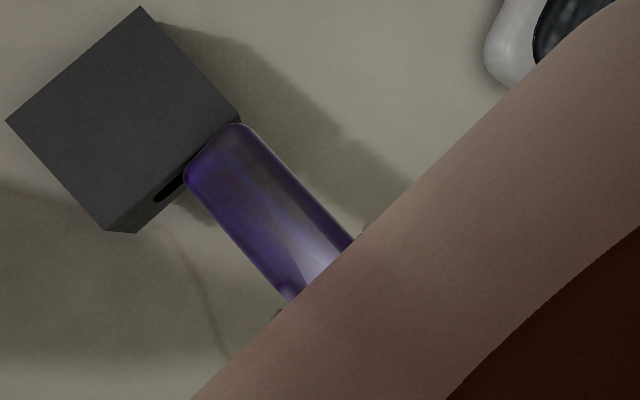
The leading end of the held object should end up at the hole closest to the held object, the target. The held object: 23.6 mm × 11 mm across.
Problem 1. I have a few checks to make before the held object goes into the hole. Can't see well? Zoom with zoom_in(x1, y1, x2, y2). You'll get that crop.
zoom_in(80, 60, 370, 350)
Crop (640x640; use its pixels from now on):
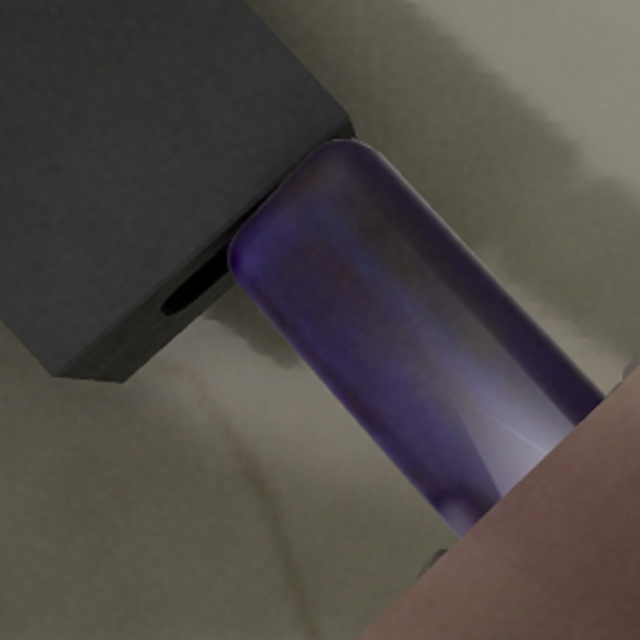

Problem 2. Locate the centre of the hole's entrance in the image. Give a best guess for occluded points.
[238, 248]

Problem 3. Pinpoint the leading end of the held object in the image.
[285, 191]

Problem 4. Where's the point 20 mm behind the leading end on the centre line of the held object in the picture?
[388, 307]

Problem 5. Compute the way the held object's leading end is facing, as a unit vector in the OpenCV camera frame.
[-0.66, -0.71, 0.22]

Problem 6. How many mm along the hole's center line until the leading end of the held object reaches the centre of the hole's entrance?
0.8 mm

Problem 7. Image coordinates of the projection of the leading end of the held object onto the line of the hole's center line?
[242, 253]

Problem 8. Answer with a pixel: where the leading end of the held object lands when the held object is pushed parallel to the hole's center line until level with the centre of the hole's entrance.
[280, 187]

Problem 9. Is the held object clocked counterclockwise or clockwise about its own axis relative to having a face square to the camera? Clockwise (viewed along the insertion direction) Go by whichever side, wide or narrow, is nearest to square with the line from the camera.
Counterclockwise

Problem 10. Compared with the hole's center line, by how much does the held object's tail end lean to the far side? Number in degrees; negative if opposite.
-11

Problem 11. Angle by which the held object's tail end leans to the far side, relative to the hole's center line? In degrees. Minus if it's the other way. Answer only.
-11

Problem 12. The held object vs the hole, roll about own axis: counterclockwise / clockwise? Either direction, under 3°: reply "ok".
Counterclockwise

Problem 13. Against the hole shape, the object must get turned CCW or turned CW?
CW

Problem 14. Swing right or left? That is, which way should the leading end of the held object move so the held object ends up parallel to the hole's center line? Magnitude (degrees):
1° left

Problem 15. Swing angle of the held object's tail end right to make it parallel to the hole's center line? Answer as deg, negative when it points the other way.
1

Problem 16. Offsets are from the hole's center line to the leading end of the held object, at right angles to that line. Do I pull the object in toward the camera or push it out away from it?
Push it out away from the camera, 10.6 mm.

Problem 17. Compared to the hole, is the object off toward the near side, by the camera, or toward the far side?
Toward the near side, 10.6 mm.

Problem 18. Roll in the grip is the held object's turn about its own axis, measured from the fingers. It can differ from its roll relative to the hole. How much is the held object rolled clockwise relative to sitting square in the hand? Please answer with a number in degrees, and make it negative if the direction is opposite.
-1

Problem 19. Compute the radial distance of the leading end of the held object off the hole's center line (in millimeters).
14.0
